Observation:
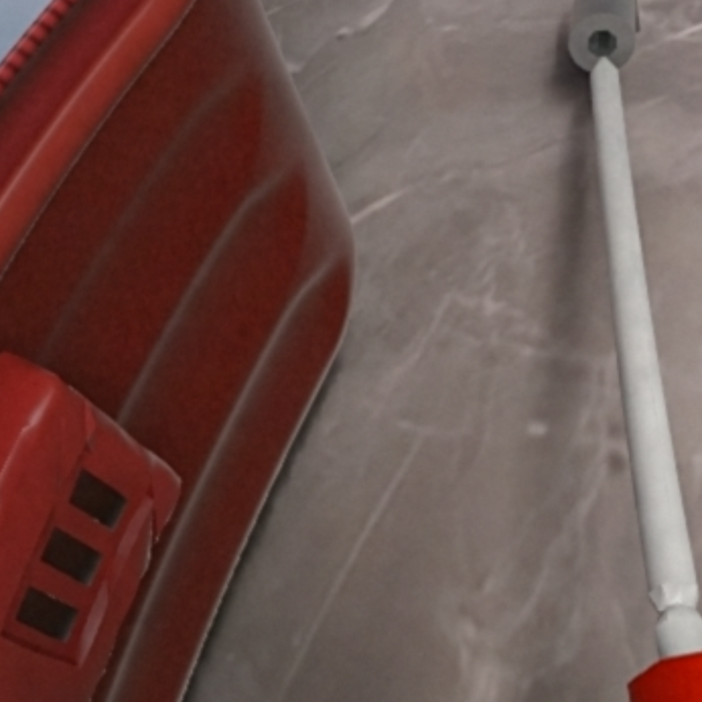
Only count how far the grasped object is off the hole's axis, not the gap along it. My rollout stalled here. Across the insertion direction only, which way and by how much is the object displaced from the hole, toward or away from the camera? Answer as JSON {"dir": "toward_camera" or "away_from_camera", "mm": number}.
{"dir": "away_from_camera", "mm": 4.2}
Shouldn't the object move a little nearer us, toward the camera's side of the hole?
Yes
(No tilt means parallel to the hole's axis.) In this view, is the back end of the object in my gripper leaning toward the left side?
No
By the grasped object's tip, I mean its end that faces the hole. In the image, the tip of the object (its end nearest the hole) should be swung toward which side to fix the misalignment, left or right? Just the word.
right
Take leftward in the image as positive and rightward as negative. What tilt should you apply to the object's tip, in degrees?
-3°
